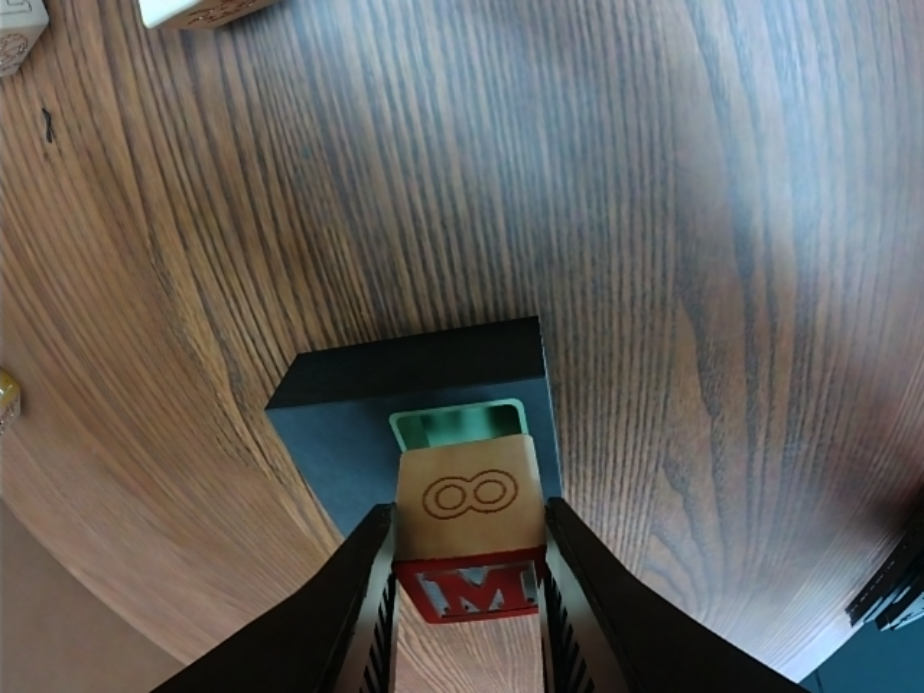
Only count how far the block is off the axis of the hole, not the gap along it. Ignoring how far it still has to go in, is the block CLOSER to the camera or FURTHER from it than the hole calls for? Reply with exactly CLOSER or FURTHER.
CLOSER

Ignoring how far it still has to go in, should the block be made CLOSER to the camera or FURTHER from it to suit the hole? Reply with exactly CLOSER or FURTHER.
FURTHER

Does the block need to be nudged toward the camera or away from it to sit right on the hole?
Away from it

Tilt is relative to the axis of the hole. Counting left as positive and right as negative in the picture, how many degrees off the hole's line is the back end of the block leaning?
-5°

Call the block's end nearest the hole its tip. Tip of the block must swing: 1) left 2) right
2

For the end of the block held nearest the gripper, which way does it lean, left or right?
right

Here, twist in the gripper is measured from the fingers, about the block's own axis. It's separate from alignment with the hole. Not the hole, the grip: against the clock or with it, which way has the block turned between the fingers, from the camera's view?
against

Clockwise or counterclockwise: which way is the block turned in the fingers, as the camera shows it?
counterclockwise

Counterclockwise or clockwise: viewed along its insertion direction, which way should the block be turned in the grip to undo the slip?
It should be turned clockwise in the grip.

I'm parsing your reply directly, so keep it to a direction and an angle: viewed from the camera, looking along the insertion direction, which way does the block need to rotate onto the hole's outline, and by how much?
counterclockwise 2°

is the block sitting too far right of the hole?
yes

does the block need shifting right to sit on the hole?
no
